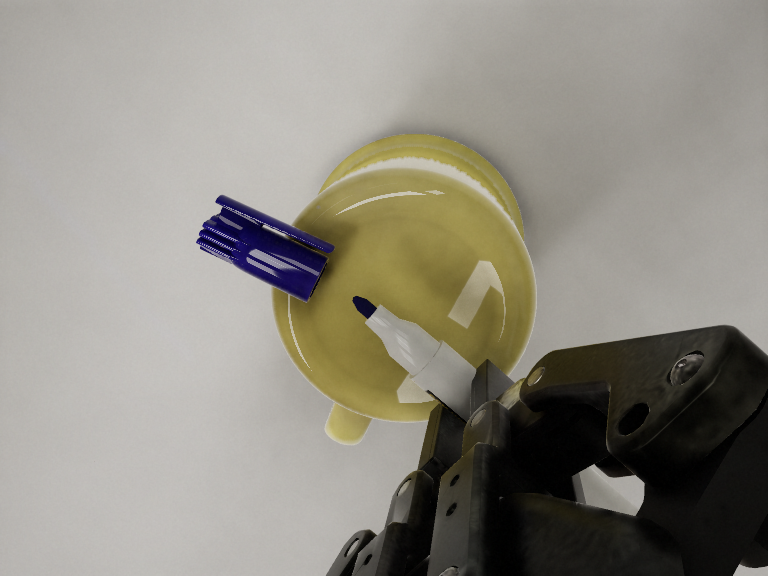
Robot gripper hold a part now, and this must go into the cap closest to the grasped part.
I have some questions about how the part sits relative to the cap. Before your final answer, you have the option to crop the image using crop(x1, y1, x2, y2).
crop(280, 220, 450, 390)
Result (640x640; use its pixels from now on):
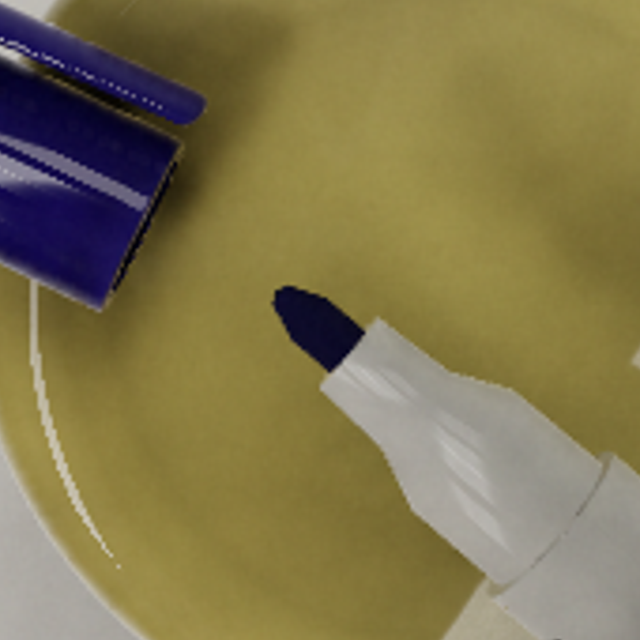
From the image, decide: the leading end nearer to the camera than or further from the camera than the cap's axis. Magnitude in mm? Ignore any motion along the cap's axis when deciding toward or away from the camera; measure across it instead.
Can't tell exactly from this view: somewhere between 30.0 mm nearer and 1.0 mm nearer. I'd look again from closer, or from another side.
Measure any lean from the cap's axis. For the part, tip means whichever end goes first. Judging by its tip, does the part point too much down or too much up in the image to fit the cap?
up
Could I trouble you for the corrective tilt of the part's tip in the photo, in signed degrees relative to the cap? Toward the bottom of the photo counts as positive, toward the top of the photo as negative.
+15°
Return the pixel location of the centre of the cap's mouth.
(144, 227)
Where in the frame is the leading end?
(275, 290)
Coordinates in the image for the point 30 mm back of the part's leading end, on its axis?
(563, 535)
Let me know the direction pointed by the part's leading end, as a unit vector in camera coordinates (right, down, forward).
[-0.76, -0.65, -0.06]
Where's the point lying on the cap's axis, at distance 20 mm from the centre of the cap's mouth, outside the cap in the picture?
(362, 332)
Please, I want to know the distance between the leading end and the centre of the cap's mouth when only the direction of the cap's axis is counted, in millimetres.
11.8 mm
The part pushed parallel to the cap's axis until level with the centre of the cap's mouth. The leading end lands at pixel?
(139, 225)
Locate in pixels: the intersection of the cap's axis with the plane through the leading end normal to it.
(273, 289)
